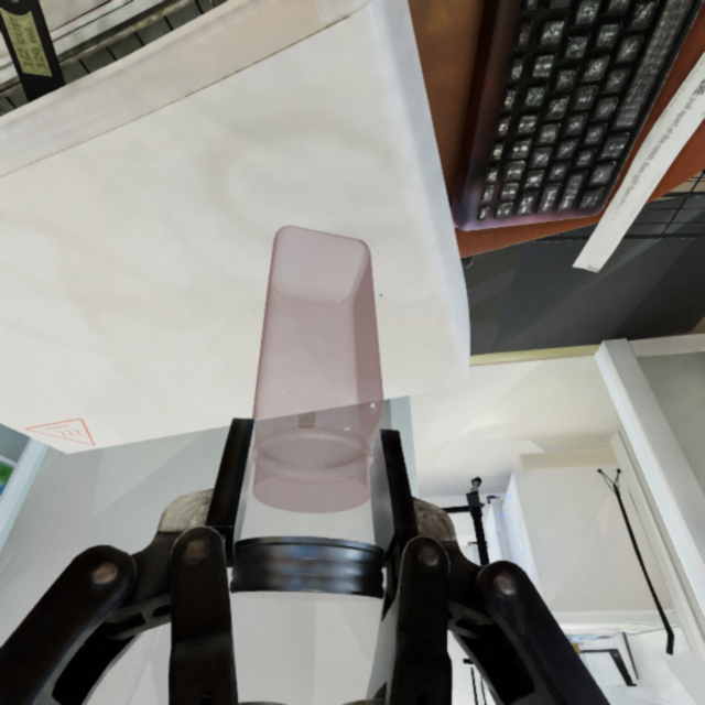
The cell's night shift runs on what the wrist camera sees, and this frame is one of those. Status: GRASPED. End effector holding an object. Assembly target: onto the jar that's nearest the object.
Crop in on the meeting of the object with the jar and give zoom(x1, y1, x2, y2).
zoom(200, 440, 430, 670)
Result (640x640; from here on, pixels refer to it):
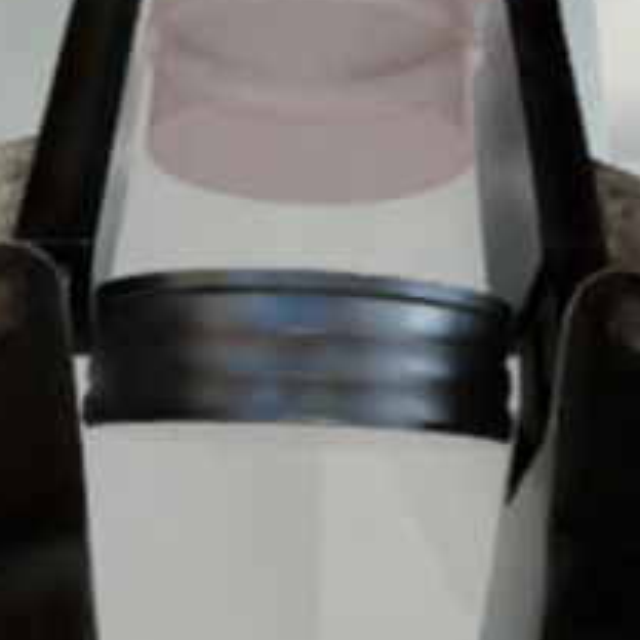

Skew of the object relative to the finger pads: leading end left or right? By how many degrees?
right, 1 deg

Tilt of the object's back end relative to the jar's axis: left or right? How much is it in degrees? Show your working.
Leading end at [304, 306]
10 mm back along its center line: [295, 416]
If it were straight, that would be at [297, 415]
The difference has a component of 1.8 px left
At about 10.14 px/mm, that's 1.8 / 10.14 = 0.2 mm
Its back end leans asin(0.2 / 10) = 1° that way, so its leading end points right
Answer: left, 1 deg

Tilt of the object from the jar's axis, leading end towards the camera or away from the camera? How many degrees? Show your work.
If it were straight, the object would be seen about 78° from end-on
It's seen about 82° from end-on
Its back end leans 82 - 78 = 4° away from the camera, so its leading end points towards the camera
Answer: towards, 4 deg
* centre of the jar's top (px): [313, 156]
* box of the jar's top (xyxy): [146, 94, 475, 205]
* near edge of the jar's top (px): [316, 94]
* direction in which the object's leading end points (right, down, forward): [0.03, -0.84, 0.55]
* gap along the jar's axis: 15.9 mm
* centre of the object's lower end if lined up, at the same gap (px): [303, 308]
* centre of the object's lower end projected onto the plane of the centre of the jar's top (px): [313, 154]
